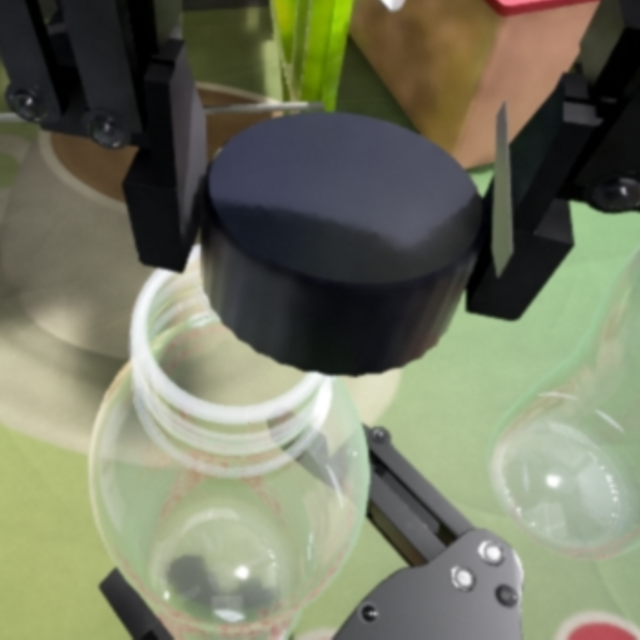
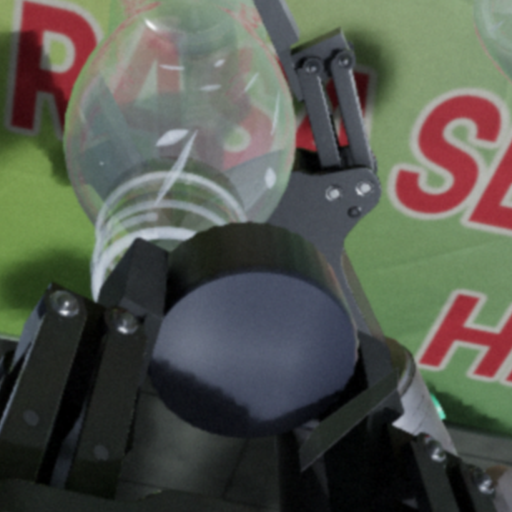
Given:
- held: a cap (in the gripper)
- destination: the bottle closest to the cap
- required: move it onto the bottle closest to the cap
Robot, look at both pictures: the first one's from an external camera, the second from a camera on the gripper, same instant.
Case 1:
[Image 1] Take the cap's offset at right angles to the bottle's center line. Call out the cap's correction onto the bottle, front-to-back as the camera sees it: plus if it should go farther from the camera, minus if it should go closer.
-8.2 mm
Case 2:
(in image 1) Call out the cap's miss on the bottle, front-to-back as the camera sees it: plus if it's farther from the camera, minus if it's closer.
+8.2 mm
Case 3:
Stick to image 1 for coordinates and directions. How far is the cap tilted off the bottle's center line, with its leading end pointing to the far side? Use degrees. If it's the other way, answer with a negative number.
-10
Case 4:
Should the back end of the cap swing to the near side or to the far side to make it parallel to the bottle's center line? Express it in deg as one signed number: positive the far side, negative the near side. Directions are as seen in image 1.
-10
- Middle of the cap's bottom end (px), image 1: (325, 270)
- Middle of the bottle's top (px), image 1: (232, 319)
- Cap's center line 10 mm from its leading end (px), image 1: (334, 224)
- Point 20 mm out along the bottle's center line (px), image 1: (234, 245)
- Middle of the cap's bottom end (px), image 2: (241, 307)
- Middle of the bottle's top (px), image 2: (166, 293)
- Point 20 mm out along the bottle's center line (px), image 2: (160, 360)
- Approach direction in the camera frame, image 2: [0.08, -0.58, 0.81]
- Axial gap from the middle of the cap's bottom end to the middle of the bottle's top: 5.3 mm
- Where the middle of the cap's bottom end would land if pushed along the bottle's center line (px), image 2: (241, 291)
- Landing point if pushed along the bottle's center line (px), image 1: (321, 288)
